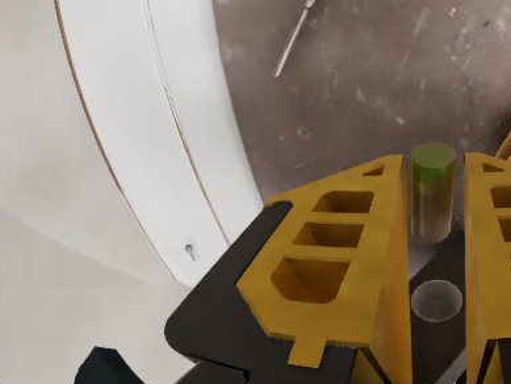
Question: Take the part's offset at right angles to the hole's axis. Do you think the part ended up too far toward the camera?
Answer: No
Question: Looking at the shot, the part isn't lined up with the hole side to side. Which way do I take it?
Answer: Right
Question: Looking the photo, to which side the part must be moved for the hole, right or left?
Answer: Right
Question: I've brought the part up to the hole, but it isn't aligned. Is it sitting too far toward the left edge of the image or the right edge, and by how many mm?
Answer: The left edge, 3 mm
